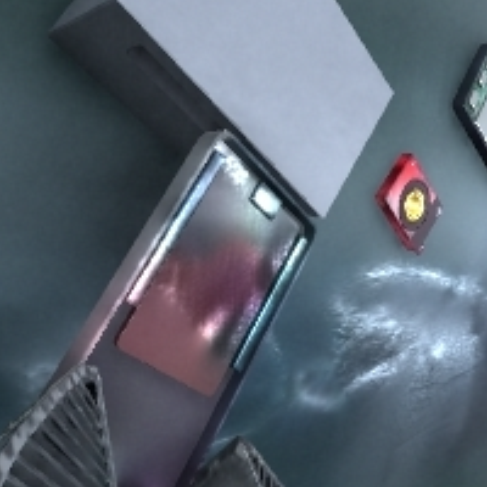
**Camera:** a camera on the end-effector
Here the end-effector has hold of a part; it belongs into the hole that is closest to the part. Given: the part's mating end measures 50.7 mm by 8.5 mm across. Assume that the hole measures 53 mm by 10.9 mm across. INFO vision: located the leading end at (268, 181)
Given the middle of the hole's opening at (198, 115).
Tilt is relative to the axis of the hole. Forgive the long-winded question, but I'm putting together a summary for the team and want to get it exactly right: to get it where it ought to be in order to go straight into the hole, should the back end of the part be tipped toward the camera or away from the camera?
Away
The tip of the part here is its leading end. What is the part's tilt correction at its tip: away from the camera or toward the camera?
The tip needs 2° toward the camera.
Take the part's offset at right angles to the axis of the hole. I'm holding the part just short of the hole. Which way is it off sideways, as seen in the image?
Right.
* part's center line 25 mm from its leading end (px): (227, 253)
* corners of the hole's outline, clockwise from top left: (123, 50), (141, 43), (263, 171), (242, 170)
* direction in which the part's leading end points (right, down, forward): [0.47, -0.84, 0.27]
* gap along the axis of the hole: 0.006 m
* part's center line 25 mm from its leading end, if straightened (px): (225, 252)
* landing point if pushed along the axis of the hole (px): (279, 163)
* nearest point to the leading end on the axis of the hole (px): (187, 132)
